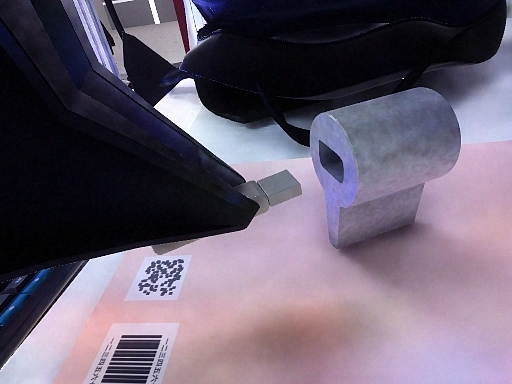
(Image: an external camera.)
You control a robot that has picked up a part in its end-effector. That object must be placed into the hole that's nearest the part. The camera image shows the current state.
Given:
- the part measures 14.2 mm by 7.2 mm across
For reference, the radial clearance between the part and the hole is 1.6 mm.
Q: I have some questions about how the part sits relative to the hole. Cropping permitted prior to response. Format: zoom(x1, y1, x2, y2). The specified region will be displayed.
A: zoom(230, 80, 380, 230)
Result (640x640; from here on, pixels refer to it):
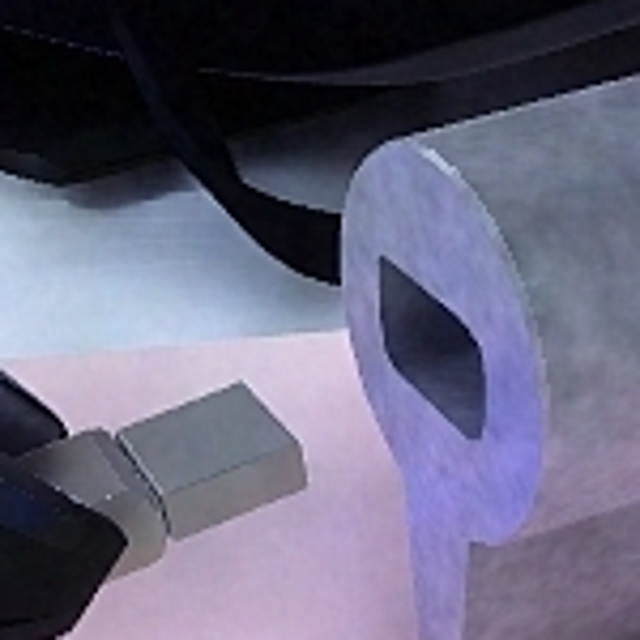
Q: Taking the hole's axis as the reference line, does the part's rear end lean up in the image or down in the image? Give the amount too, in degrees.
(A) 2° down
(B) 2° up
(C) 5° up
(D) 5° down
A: D
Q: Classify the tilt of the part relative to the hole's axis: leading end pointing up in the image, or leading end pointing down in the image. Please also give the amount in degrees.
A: 5° up
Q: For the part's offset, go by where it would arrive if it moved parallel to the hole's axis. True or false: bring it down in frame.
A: False
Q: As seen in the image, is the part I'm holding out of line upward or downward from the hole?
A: downward
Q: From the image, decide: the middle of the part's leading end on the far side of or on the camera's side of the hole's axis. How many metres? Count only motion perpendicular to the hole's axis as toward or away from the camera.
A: 0.0031 m to the far side
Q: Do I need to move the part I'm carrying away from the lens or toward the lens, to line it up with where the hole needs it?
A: I need to move it toward the lens.
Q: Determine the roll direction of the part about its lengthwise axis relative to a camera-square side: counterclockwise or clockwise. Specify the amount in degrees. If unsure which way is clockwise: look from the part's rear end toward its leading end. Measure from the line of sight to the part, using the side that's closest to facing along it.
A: 34° clockwise
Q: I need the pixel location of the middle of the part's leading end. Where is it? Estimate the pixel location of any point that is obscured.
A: [276, 431]
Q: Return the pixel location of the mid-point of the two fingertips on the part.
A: [47, 530]
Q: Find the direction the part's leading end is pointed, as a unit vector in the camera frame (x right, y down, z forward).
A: [0.92, -0.37, 0.14]
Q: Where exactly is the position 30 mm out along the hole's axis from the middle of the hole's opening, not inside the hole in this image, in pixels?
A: [80, 453]
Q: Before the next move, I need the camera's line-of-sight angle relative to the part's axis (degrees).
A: 75
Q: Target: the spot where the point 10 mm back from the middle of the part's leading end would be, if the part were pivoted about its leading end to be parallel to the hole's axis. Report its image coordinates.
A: [161, 466]
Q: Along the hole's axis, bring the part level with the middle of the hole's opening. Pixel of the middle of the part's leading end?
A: [424, 386]
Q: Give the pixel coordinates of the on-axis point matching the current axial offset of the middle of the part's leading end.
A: [276, 394]
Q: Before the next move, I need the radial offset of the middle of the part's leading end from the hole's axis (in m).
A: 0.0042
